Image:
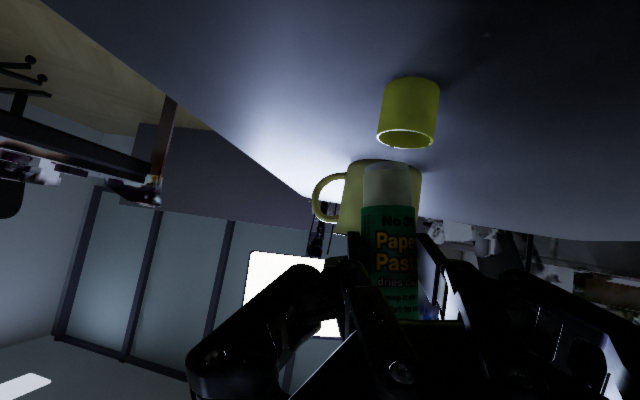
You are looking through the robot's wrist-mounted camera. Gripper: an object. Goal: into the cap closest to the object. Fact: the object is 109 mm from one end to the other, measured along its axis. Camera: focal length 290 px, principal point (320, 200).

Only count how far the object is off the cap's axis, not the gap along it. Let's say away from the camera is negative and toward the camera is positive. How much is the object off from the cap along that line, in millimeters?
-8.5 mm
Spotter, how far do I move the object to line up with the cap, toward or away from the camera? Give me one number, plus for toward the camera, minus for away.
+8.5 mm
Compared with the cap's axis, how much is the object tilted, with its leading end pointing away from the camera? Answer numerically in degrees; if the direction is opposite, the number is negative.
2
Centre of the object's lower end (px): (386, 167)
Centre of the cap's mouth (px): (404, 140)
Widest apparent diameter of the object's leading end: 44 px
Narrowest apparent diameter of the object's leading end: 12 px
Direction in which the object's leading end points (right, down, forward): [0.02, -0.98, 0.18]
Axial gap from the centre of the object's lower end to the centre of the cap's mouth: 14.0 mm
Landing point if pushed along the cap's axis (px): (389, 143)
